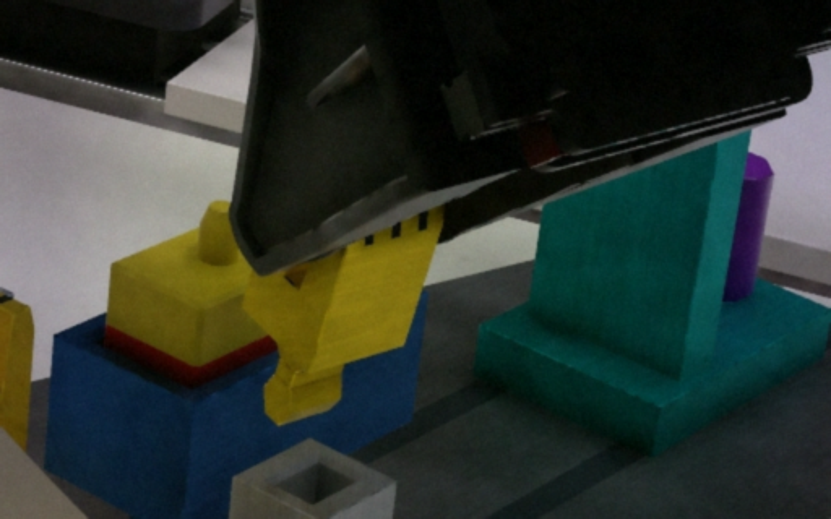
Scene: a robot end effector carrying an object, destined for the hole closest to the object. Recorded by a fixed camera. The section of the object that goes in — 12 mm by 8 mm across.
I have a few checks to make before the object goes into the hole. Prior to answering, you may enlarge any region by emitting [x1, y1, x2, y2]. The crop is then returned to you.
[120, 49, 590, 519]
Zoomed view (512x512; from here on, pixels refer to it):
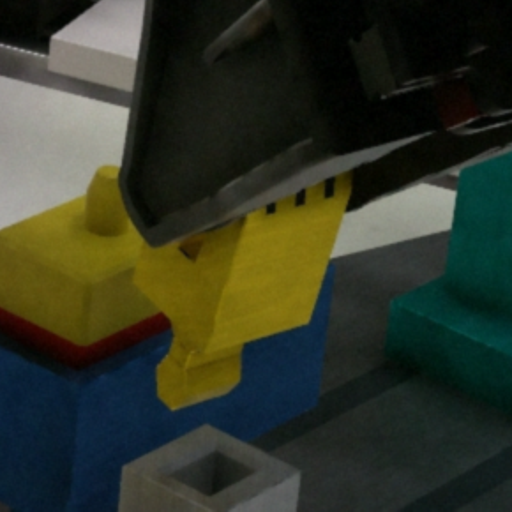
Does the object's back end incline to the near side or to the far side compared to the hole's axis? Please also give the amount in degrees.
Near side, 9°
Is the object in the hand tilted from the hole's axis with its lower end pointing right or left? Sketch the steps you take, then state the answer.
Lower end at [192, 395]
30 mm back along its center line: [235, 251]
If it were straight, that would be at [210, 231]
The difference has a component of 27.3 px right
At about 6.27 px/mm, that's 27.3 / 6.27 = 4.4 mm
Its back end leans asin(4.4 / 30) = 8° that way, so its lower end points left
So: Left
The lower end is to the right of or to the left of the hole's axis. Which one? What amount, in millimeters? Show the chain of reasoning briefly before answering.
Lower end at [192, 395], hole at [212, 467]
Gap along the axis ≈ 14.4 mm
Pushed straight in, it lands at [183, 471]
Its miss has a component of 28.2 px left
Scale that way ≈ 6.03 px/mm
Offset = 28.2 / 6.03 = 4.7 mm
So: Left, 4.7 mm
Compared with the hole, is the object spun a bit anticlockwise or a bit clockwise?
clockwise
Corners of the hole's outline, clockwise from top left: [160, 470], [216, 441], [264, 465], [208, 494]
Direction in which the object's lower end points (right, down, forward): [-0.25, 0.79, 0.56]
